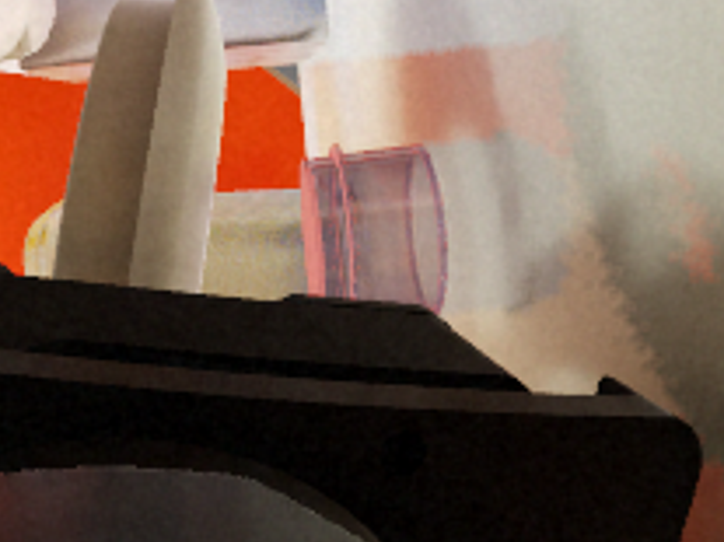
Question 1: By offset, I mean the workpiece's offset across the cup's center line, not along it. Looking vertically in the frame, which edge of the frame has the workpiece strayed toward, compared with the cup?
The bottom edge

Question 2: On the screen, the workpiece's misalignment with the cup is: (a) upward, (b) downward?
(b) downward

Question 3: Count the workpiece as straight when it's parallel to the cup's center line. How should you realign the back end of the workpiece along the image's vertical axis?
Tilt it down

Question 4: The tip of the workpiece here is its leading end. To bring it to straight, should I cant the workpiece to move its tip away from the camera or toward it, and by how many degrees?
Tip toward the camera, 5°

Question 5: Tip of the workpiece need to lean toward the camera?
Yes
